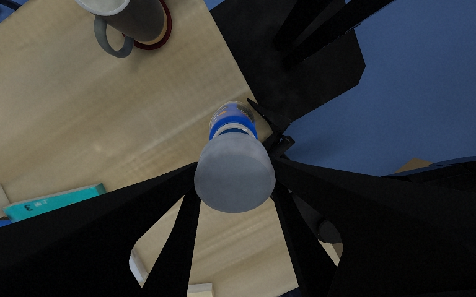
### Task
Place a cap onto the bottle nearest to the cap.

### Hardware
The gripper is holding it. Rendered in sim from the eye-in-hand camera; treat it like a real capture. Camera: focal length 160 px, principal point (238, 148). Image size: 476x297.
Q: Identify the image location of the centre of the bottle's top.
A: (234, 148)
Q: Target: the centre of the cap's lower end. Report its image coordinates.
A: (234, 163)
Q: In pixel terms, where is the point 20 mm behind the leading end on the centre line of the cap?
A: (235, 185)
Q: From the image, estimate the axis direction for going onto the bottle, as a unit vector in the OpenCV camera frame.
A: [-0.04, -0.25, 0.97]
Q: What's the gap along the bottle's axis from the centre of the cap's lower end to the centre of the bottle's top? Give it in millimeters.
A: Unclear from nearly end-on: roughly 18 to 30 mm. A look from the side would settle it.
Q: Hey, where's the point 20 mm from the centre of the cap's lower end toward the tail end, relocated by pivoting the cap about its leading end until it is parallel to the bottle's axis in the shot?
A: (234, 178)
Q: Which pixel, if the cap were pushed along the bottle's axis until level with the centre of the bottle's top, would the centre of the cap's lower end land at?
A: (233, 152)
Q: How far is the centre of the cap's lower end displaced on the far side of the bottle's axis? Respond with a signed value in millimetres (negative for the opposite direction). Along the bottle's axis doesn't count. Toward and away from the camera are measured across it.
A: 3
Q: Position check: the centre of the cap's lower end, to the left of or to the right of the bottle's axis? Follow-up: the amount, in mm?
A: left, 1 mm
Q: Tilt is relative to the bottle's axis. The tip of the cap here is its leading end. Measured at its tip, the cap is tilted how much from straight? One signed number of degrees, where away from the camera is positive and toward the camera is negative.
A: -12.1°
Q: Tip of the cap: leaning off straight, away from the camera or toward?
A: Toward
